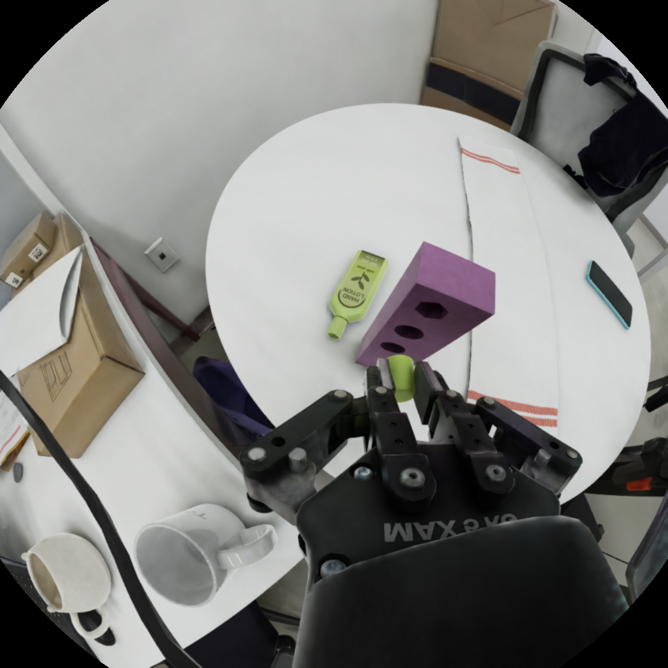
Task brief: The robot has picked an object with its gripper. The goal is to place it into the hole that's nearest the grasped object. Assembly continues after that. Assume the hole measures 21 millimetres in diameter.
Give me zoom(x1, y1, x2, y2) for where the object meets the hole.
zoom(350, 310, 460, 420)
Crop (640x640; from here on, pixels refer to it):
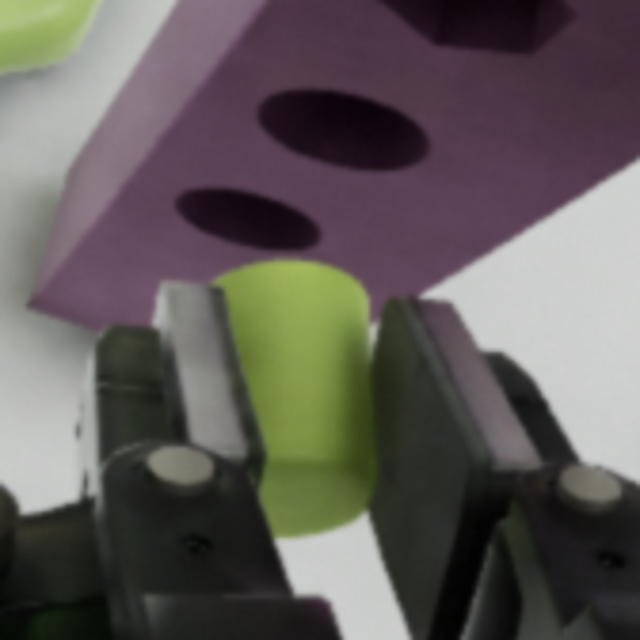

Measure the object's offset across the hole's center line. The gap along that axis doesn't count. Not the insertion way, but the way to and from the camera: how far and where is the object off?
3.5 mm too close to the camera

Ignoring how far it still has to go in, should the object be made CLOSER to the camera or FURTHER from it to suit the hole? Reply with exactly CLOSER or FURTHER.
FURTHER

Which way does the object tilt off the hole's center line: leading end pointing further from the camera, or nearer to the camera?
further

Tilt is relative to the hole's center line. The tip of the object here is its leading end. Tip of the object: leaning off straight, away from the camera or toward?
Away

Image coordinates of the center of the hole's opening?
x=343, y=131

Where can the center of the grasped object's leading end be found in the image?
x=280, y=307

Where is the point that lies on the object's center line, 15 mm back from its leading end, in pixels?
x=287, y=427

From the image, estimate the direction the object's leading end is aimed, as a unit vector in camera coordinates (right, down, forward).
[0.07, -0.78, 0.62]

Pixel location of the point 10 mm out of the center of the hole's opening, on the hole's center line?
x=325, y=208

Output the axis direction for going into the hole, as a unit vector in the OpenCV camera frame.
[0.30, -0.89, 0.34]

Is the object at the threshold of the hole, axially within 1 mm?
no

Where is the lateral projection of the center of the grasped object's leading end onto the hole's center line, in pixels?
x=299, y=321

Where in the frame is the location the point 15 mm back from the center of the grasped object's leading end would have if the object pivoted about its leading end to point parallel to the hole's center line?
x=247, y=435
